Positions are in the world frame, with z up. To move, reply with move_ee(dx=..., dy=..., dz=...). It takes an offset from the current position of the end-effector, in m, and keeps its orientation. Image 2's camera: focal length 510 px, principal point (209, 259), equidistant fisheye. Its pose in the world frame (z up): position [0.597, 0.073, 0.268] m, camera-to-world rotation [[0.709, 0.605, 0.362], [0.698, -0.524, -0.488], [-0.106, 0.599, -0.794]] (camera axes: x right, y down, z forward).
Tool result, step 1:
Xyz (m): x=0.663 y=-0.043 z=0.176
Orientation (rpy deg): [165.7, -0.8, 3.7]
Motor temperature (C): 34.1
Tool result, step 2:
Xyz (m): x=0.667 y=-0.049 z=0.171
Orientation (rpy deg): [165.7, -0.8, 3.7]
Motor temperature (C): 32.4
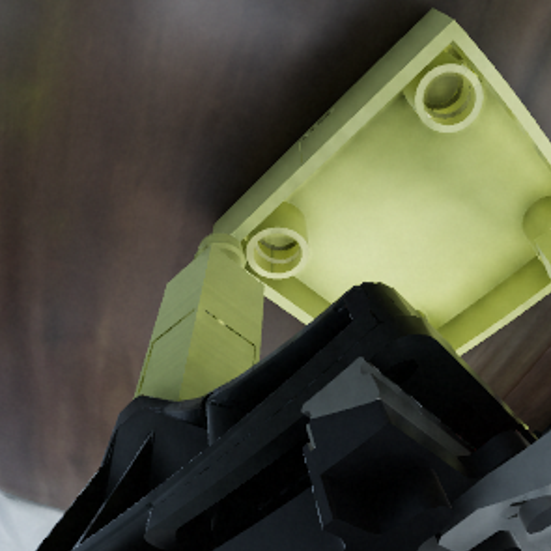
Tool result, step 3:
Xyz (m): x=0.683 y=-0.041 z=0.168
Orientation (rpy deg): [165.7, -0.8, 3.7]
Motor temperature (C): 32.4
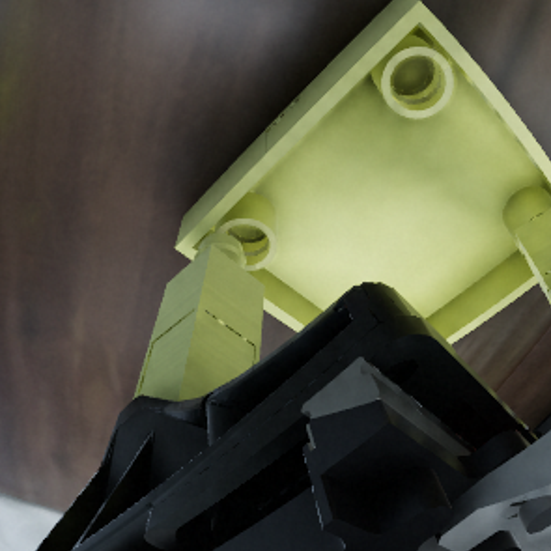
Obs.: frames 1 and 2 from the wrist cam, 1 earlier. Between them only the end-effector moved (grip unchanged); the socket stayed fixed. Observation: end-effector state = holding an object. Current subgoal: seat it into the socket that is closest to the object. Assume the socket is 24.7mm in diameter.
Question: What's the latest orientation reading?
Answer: [165.7, -0.8, 3.7]

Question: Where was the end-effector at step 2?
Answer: x=0.667 y=-0.049 z=0.171
